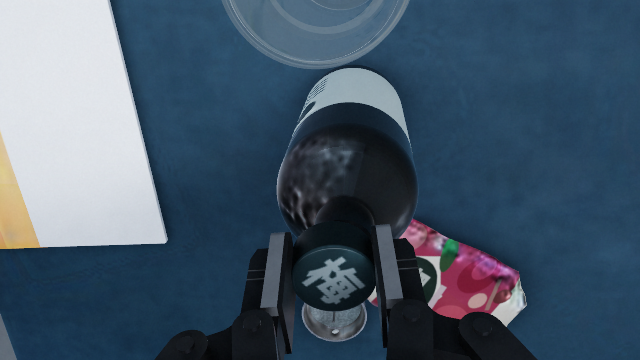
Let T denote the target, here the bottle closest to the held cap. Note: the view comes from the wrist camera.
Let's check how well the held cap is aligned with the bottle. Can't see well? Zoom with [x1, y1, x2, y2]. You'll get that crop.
[250, 170, 420, 340]
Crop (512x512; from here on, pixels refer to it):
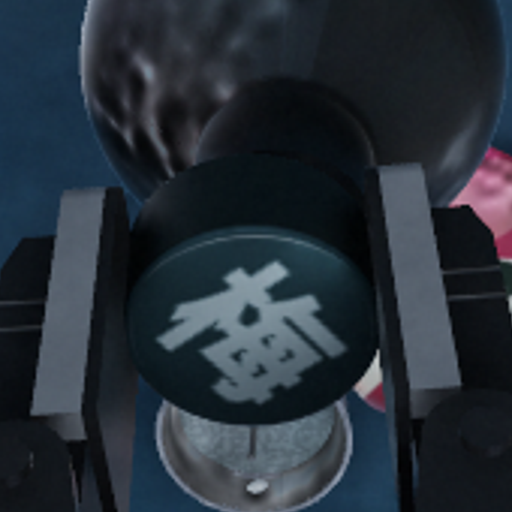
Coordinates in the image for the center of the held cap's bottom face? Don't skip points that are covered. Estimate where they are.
(250,253)
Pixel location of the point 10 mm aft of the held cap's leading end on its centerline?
(251,306)
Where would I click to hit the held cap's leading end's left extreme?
(128,246)
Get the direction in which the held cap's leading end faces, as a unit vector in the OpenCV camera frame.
[0.01, -0.50, 0.86]
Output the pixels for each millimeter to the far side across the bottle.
7.0
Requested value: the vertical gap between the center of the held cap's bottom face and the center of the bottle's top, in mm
4
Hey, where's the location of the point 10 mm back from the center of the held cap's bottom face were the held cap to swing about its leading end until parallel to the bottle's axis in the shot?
(245,298)
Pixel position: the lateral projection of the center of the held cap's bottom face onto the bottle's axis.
(277,252)
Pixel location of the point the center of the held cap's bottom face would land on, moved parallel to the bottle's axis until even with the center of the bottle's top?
(252,236)
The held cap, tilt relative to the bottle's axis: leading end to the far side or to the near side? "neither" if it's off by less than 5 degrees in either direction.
near side
